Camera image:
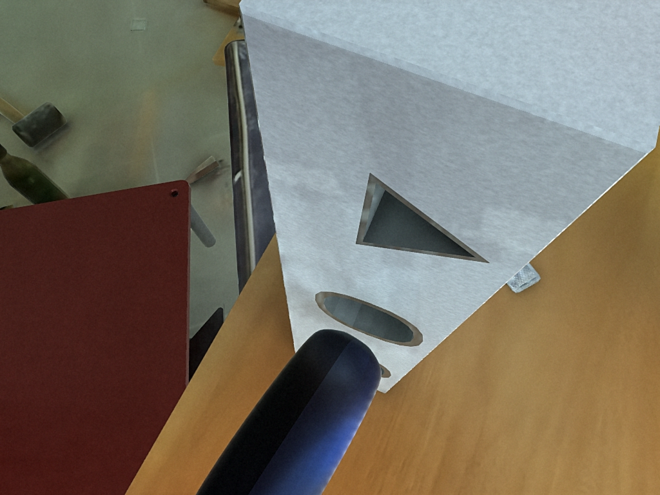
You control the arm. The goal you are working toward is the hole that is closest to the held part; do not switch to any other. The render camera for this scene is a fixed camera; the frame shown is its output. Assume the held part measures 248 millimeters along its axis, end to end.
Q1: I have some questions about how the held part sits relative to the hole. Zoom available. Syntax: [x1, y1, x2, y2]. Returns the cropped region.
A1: [130, 165, 460, 495]
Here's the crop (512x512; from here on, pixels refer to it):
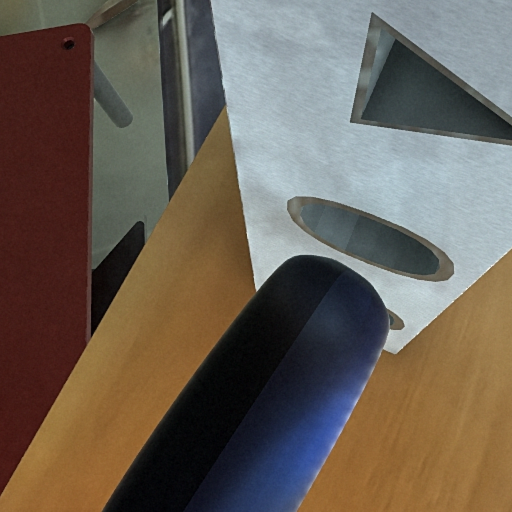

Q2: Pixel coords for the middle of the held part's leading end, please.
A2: (350, 273)

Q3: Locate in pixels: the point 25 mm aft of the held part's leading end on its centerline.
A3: (287, 374)

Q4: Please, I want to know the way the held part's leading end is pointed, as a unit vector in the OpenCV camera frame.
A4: [0.54, -0.78, 0.31]

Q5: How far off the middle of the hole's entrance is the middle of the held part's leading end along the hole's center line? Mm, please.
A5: 9.8 mm

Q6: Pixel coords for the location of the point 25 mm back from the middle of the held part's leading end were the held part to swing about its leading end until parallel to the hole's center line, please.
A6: (305, 384)

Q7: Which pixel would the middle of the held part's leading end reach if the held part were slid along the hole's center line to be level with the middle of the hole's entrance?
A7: (366, 233)

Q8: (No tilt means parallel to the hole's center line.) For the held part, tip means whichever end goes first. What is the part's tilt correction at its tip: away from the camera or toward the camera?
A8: The tip needs 1.9° away from the camera.

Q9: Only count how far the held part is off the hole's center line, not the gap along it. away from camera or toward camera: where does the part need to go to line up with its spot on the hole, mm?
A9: away from camera, 4.9 mm

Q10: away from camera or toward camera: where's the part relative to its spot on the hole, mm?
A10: toward camera, 4.9 mm

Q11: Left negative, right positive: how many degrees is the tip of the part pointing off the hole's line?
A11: 9.9°

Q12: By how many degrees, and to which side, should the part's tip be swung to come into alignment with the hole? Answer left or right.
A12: 9.9 degrees, left
